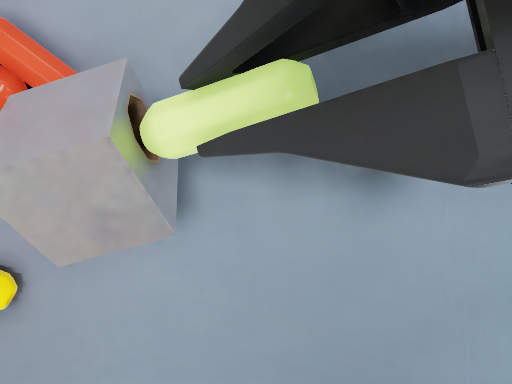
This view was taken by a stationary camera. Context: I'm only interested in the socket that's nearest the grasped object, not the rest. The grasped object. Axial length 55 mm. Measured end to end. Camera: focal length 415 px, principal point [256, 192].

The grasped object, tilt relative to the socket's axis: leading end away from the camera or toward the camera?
away

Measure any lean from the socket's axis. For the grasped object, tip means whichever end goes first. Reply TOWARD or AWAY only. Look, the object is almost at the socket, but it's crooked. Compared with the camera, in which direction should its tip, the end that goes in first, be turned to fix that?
TOWARD

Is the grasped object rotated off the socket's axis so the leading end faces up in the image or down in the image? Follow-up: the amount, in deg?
1° down

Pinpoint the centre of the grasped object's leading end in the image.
[149, 136]

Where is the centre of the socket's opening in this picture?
[144, 128]

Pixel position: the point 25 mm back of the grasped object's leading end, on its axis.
[219, 114]

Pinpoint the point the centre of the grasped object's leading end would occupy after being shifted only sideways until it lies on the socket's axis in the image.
[148, 127]

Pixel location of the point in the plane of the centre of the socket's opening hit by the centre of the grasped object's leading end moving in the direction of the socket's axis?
[145, 138]
